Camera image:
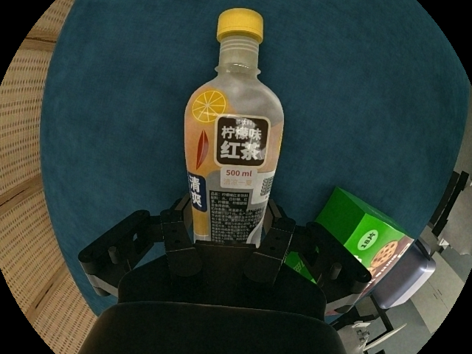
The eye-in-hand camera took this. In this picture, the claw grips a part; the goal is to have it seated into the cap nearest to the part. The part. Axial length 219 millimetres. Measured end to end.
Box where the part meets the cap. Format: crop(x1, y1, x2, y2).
crop(160, 0, 350, 190)
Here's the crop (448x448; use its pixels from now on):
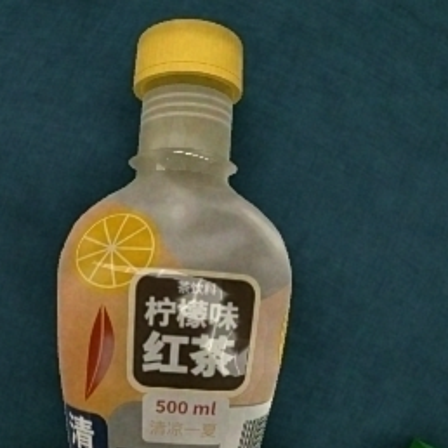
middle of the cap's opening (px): [187, 93]
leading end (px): [187, 102]
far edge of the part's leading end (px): [186, 117]
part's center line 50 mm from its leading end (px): [176, 264]
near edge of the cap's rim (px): [188, 74]
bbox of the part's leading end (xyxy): [143, 84, 232, 117]
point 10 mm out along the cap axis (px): [185, 123]
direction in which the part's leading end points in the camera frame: [0.07, -0.94, -0.34]
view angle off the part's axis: 66 degrees
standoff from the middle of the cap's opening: 2.4 mm
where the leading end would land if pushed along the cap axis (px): [188, 95]
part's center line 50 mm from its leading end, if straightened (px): [179, 264]
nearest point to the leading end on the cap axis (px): [187, 100]

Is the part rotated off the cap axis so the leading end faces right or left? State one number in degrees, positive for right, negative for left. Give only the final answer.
1

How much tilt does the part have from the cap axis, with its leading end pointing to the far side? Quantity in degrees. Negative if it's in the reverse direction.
1

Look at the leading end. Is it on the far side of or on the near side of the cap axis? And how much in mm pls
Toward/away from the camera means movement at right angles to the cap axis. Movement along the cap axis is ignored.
far side, 1.7 mm
